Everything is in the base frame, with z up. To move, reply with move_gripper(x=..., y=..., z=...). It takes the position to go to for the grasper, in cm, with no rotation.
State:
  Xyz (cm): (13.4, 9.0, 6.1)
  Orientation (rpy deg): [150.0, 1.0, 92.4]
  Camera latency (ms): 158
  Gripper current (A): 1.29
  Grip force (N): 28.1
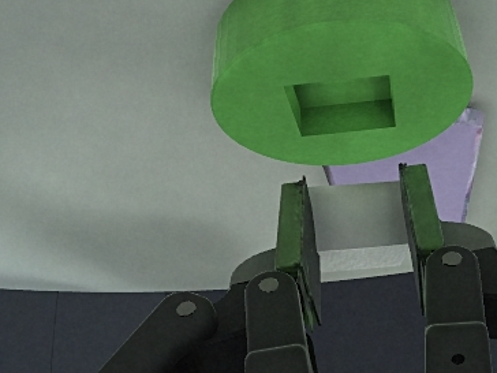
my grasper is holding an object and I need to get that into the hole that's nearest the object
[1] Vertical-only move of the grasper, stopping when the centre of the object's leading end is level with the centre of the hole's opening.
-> move_gripper(x=13.4, y=9.0, z=3.1)

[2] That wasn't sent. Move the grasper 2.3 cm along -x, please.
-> move_gripper(x=11.1, y=9.0, z=6.1)

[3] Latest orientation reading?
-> [150.0, 1.0, 92.4]
